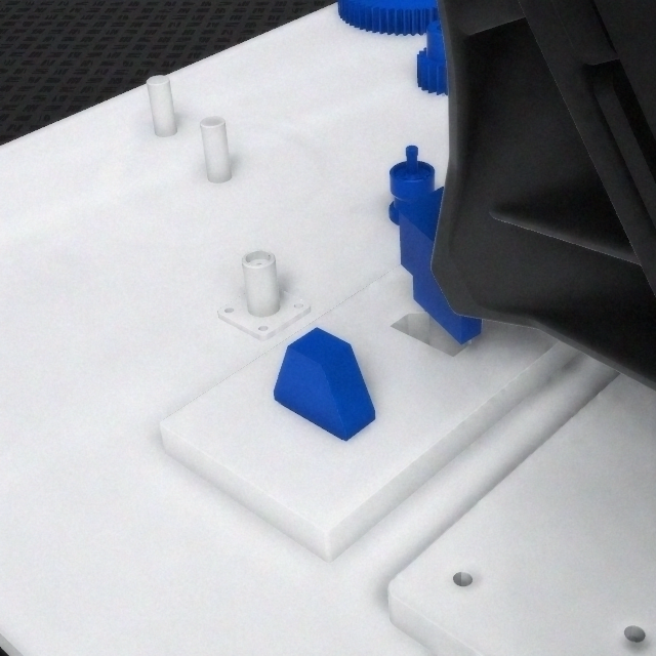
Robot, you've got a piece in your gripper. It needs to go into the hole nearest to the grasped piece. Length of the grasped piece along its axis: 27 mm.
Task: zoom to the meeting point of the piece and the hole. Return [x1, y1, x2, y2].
[370, 240, 560, 430]
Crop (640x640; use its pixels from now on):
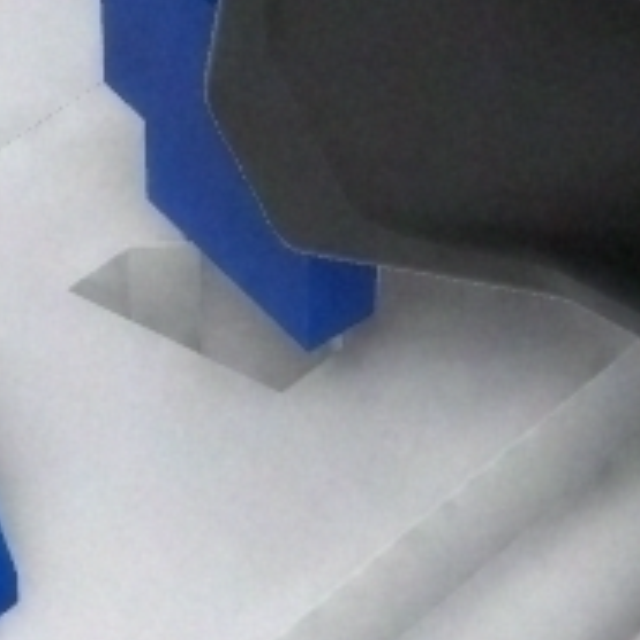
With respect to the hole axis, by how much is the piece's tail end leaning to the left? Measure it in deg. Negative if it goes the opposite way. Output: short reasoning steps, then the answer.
Bottom at (276, 243)
10 mm back along its center line: (277, 140)
If it were straight, that would be at (277, 116)
The difference has a component of 0.0 px to the left
At about 15.84 px/mm, that's 0.0 / 15.84 = 0.0 mm
Its tail end leans asin(0.0 / 10) = 0° that way
Answer: 0
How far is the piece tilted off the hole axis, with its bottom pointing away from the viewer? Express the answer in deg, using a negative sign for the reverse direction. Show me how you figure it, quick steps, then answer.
If it were straight, the piece would be seen about 55° from end-on
It's seen about 41° from end-on
Its tail end leans 55 - 41 = 14° toward the viewer, so its bottom points away from the viewer
Answer: 14
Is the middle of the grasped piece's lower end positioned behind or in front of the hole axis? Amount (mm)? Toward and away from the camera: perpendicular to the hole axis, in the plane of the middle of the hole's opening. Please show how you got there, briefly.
Bottom at (276, 243), hole at (219, 304)
Gap along the axis ≈ 9.3 mm
Pushed straight in, it lands at (275, 356)
Its miss has a component of 52.8 px toward the viewer
Scale that way ≈ 8.74 px/mm
Offset = 52.8 / 8.74 = 6.0 mm
Answer: In front, 6.0 mm
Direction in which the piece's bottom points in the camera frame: [0.08, 0.64, 0.76]
